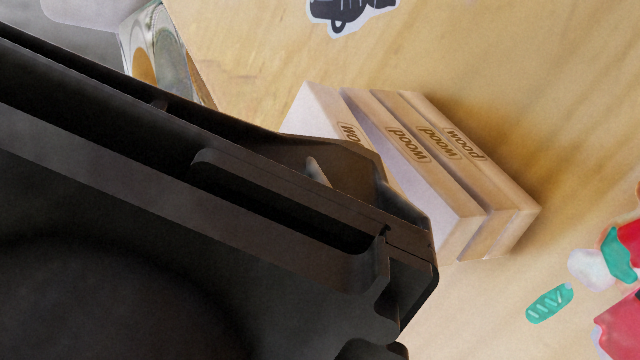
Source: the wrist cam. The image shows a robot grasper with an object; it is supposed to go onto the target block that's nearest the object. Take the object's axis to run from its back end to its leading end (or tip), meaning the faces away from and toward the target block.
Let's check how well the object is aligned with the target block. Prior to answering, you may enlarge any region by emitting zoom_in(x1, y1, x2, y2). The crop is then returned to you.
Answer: zoom_in(250, 10, 560, 320)
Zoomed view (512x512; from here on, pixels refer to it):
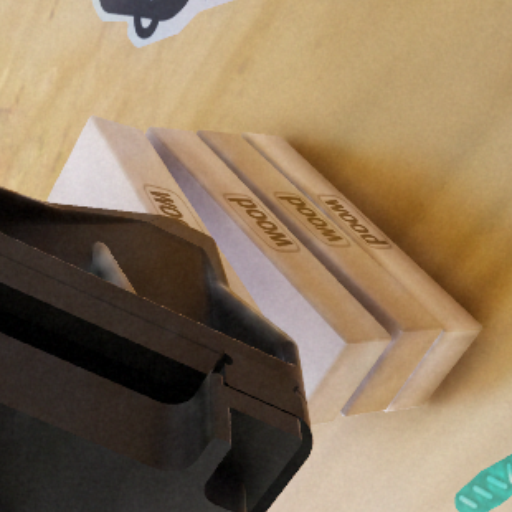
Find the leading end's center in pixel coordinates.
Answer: (176, 268)
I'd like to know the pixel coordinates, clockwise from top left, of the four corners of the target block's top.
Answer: (147, 122), (350, 341), (286, 433), (106, 209)
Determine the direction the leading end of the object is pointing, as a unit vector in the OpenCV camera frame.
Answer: [0.84, 0.17, 0.52]
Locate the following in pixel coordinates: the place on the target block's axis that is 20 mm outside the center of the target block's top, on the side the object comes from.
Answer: (141, 266)
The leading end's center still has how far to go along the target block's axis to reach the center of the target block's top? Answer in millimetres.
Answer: 10.2 mm
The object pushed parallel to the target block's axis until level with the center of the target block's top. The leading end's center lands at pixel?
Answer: (211, 268)
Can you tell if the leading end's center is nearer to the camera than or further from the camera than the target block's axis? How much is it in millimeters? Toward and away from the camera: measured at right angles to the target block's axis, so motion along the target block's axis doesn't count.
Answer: further, 0.1 mm
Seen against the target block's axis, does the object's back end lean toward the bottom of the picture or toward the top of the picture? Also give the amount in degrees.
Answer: up, 10°
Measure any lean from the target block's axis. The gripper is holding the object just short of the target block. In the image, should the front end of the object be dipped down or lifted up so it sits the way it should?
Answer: up
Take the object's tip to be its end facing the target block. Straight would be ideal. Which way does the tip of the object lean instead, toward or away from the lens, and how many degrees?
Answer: Toward the lens, 6°
